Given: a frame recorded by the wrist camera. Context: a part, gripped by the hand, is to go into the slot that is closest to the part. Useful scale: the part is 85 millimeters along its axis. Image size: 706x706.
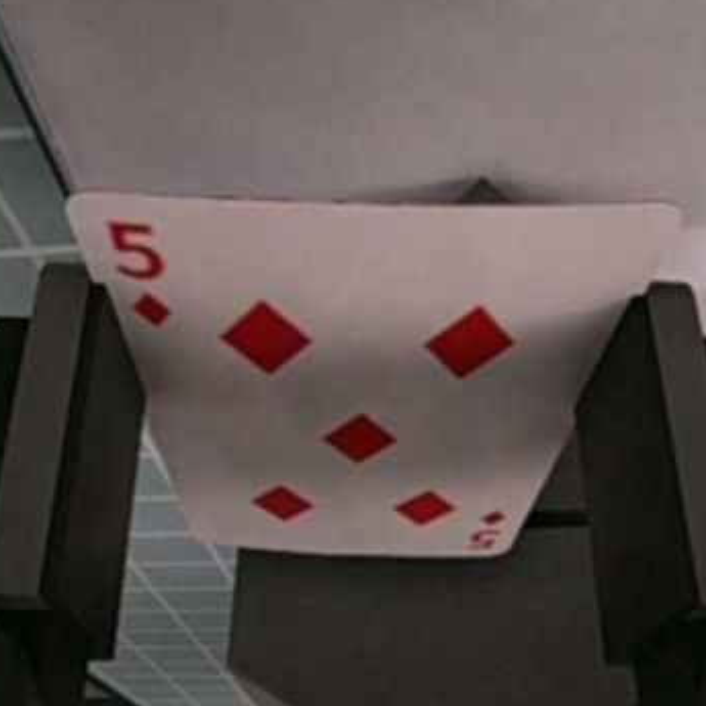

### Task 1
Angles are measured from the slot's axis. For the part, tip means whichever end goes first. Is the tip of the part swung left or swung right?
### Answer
It's swung left.
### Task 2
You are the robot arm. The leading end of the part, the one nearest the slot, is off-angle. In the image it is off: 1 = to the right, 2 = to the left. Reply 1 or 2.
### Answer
2
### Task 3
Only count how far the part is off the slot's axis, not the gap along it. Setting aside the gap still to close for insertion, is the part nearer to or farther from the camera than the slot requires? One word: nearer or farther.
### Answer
nearer
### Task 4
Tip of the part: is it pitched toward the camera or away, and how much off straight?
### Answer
Away, 2°
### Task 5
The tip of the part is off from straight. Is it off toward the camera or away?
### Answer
away
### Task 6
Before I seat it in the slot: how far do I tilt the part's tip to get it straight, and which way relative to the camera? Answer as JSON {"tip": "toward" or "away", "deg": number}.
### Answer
{"tip": "toward", "deg": 2}
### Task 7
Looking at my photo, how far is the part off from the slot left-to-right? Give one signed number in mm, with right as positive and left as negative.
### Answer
-27.1 mm
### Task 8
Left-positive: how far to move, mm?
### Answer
-27.1 mm
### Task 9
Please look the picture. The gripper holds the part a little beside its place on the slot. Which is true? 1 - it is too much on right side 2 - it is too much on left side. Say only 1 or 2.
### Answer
2
